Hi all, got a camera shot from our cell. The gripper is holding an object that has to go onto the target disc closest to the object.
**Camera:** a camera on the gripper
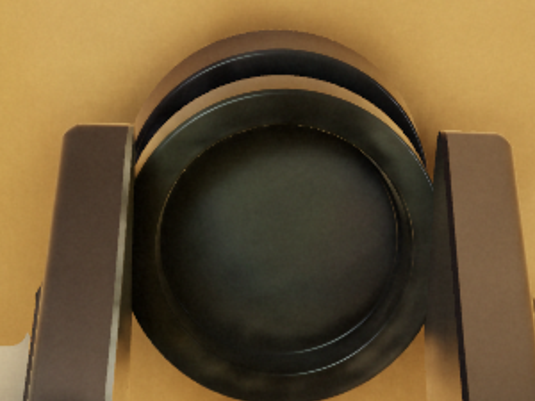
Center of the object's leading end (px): (278, 228)
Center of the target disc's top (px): (277, 195)
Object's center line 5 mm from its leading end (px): (281, 243)
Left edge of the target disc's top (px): (125, 218)
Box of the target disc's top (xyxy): [125, 52, 428, 334]
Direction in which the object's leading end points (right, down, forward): [-0.02, -0.13, 0.99]
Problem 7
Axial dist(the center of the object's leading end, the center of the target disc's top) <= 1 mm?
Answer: No
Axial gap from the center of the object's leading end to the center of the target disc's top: 6.4 mm
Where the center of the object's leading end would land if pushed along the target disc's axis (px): (274, 203)
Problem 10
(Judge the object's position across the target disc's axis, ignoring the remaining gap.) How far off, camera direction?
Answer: 0.8 mm too far from the camera.
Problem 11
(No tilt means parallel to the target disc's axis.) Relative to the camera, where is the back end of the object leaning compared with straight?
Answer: Toward the camera
